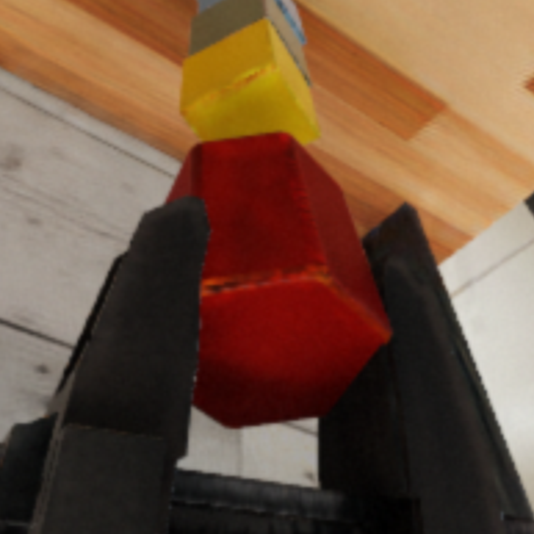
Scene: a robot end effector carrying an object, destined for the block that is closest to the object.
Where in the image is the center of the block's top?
(251, 126)
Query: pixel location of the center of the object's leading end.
(250, 201)
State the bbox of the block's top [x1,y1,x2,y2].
[177, 64, 322, 181]
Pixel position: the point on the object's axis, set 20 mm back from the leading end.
(259, 267)
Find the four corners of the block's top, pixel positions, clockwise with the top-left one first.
(177, 113), (276, 64), (322, 139), (230, 181)
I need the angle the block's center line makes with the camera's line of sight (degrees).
36.7
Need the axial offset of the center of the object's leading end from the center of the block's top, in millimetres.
26
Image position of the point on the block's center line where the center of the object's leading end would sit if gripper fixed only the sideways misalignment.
(258, 194)
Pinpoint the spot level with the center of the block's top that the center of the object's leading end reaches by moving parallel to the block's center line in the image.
(245, 133)
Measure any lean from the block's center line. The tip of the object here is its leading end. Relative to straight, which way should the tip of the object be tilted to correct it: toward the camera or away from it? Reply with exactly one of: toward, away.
toward
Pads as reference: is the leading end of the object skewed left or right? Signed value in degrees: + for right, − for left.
0.6
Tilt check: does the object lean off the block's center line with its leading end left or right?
left
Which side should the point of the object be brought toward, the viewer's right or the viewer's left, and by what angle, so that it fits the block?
The viewer's right, 1.9°
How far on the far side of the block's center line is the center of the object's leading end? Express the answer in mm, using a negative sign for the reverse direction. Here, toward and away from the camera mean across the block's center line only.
2
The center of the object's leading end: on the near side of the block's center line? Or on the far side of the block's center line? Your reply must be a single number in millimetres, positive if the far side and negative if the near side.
2
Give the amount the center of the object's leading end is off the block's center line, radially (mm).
3
